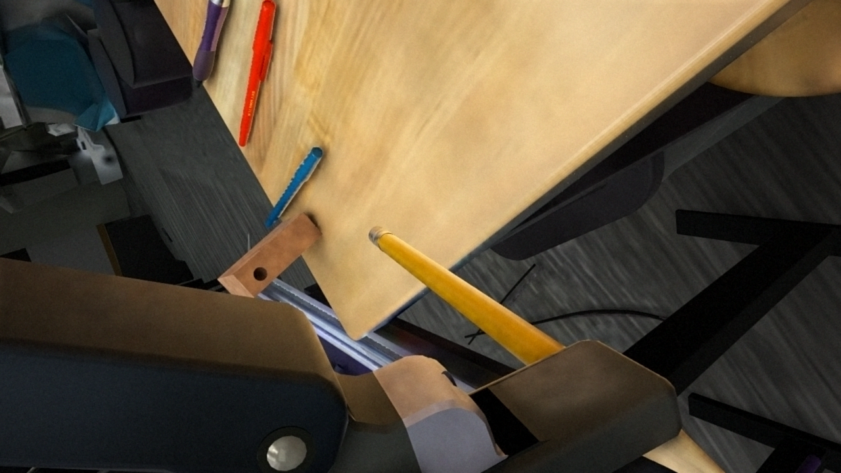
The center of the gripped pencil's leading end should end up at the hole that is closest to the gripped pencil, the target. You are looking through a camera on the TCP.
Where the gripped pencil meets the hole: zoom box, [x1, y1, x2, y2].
[190, 110, 440, 360]
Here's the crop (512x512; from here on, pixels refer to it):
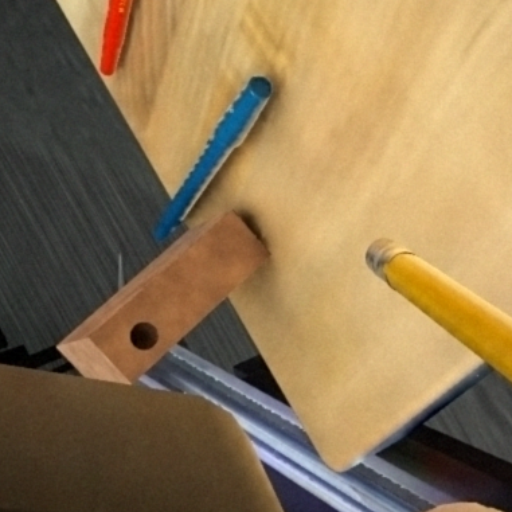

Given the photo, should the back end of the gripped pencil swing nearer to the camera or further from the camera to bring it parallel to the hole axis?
Further

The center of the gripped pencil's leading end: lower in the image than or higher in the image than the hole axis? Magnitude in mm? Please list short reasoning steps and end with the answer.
Leading end at (384, 256), hole at (144, 336)
Gap along the axis ≈ 180.3 mm
Pushed straight in, it lands at (137, 324)
Its miss has a component of 12.8 px toward the top of the picture
Scale that way ≈ 3.0 px/mm
Offset = 12.8 / 3.0 = 4.3 mm
=> Higher, 4.3 mm

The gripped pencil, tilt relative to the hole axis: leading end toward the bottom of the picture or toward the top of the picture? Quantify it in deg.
Up, 15°

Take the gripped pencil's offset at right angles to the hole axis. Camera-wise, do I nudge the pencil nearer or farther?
farther

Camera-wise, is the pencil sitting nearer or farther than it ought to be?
nearer
